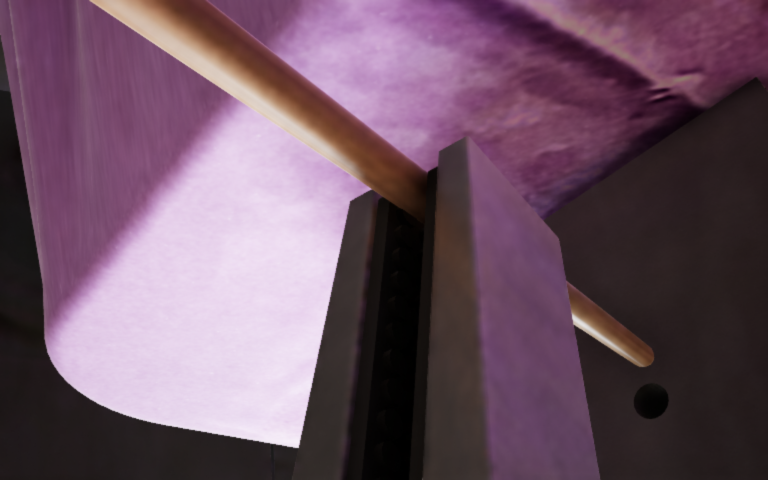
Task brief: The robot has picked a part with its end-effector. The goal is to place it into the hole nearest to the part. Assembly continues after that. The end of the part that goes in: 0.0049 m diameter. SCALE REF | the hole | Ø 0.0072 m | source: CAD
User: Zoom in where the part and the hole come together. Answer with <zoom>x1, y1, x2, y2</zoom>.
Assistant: <zoom>528, 220, 768, 460</zoom>
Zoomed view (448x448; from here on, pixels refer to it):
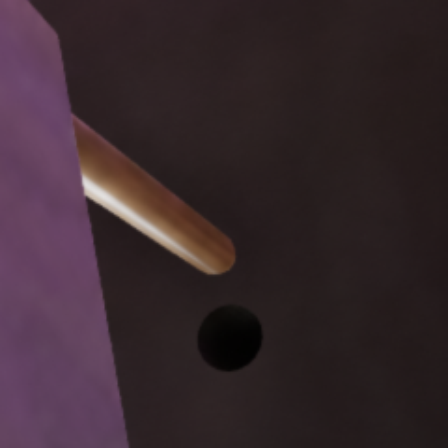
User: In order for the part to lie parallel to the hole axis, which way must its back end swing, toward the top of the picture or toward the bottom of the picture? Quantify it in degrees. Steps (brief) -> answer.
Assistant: Leading end at (221, 258)
10 mm back along its center line: (175, 225)
If it were straight, that would be at (175, 226)
The difference has a component of 0.6 px toward the top of the picture
At about 10.24 px/mm, that's 0.6 / 10.24 = 0.1 mm
Its back end leans asin(0.1 / 10) = 1° that way, so its leading end points toward the bottom of the picture
Final answer: 1 deg down
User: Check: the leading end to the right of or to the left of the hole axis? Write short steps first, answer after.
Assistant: Leading end at (221, 258), hole at (229, 337)
Gap along the axis ≈ 21.2 mm
Pushed straight in, it lands at (306, 319)
Its miss has a component of 79.4 px to the right
Scale that way ≈ 9.32 px/mm
Offset = 79.4 / 9.32 = 8.5 mm
Final answer: Right
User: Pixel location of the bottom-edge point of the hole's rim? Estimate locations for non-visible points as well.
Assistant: (234, 371)
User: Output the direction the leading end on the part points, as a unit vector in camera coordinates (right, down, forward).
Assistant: [0.61, 0.39, 0.69]
